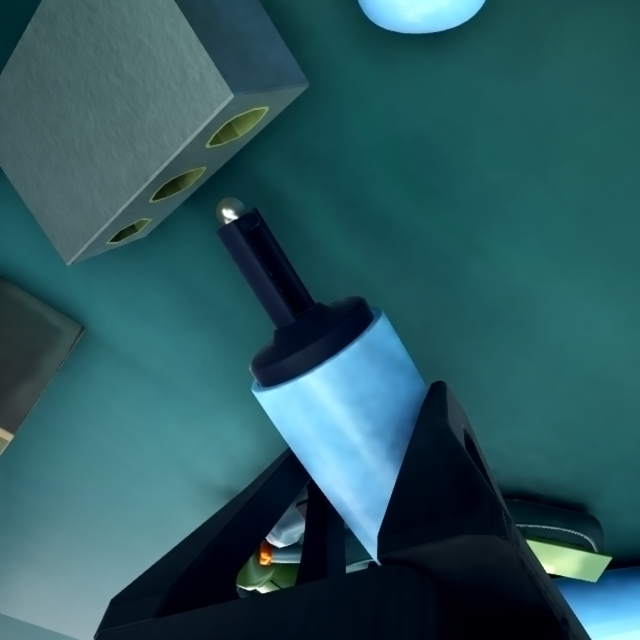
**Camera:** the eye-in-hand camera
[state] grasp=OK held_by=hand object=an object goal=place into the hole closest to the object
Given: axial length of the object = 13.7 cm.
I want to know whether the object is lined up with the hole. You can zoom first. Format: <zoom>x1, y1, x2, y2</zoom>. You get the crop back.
<zoom>100, 100, 340, 340</zoom>
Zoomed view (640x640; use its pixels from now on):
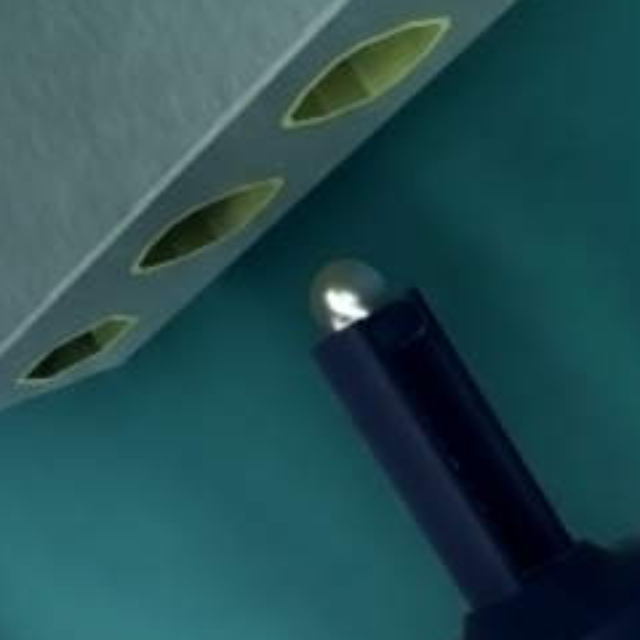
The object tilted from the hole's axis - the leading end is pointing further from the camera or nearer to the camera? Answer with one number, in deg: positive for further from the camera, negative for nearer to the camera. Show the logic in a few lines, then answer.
If it were straight, the object would be seen about 80° from end-on
It's seen about 86° from end-on
Its rear end leans 86 - 80 = 6° further from the camera, so its leading end points nearer to the camera
Answer: -6
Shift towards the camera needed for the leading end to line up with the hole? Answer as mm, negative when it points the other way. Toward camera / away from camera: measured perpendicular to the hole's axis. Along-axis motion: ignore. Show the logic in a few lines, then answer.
Leading end at (328, 264), hole at (207, 225)
Gap along the axis ≈ 8.3 mm
Pushed straight in, it lands at (279, 188)
Its miss has a component of 5.4 px further from the camera
Scale that way ≈ 2.6 px/mm
Offset = 5.4 / 2.6 = 2.1 mm
Answer: 2.1
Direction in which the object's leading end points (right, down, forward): [-0.52, -0.84, -0.19]
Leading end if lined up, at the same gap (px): (257, 303)
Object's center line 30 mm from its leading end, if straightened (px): (501, 535)
